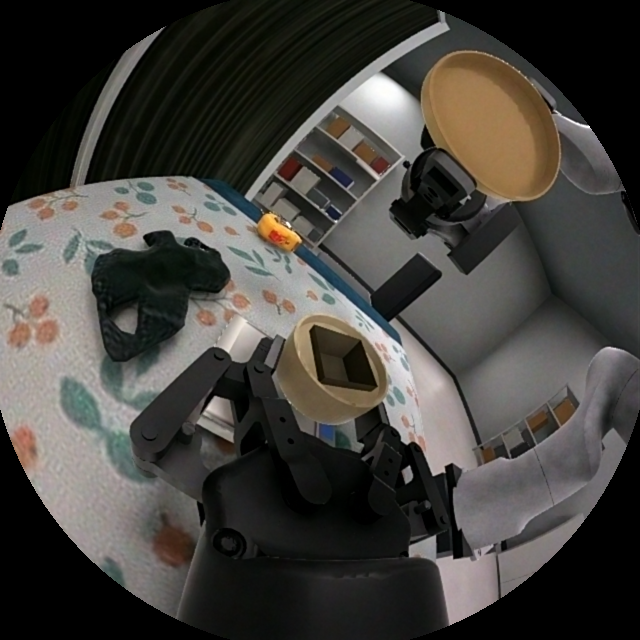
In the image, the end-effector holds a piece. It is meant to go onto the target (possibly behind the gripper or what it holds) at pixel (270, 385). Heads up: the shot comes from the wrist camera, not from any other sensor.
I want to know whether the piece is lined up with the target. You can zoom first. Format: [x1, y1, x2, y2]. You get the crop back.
[100, 280, 370, 550]
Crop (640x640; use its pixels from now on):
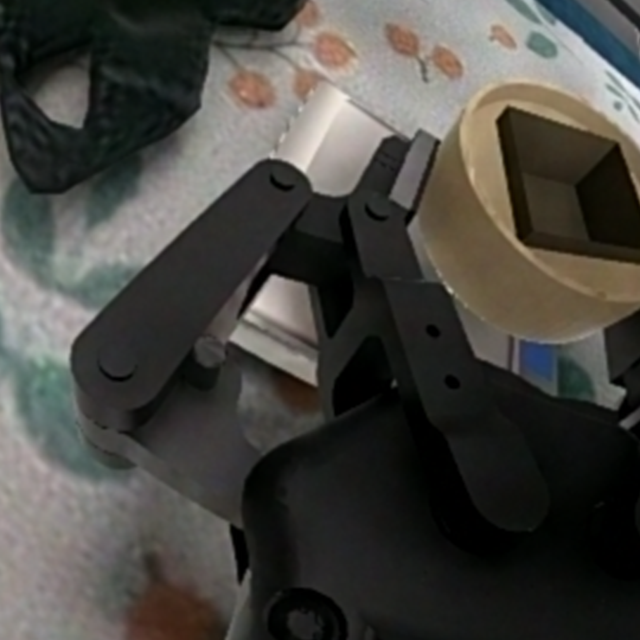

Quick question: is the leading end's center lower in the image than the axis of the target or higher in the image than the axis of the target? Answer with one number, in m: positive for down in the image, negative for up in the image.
0.0192

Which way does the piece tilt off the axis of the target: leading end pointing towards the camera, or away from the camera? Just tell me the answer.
away

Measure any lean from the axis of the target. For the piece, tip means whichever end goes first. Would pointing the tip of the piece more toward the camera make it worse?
No

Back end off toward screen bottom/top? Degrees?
Toward screen top, 6°

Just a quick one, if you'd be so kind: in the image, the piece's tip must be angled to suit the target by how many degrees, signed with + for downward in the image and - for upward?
-6°

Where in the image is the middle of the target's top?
[403, 249]

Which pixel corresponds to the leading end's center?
[523, 237]

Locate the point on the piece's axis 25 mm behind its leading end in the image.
[575, 186]

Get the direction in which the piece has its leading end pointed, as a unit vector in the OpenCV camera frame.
[-0.52, 0.67, 0.52]

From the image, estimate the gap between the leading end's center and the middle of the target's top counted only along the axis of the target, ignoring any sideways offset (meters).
0.0393 m

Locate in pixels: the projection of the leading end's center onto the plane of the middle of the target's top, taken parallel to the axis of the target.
[443, 294]

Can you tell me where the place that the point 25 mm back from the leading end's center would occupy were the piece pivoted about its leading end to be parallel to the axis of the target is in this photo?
[586, 190]
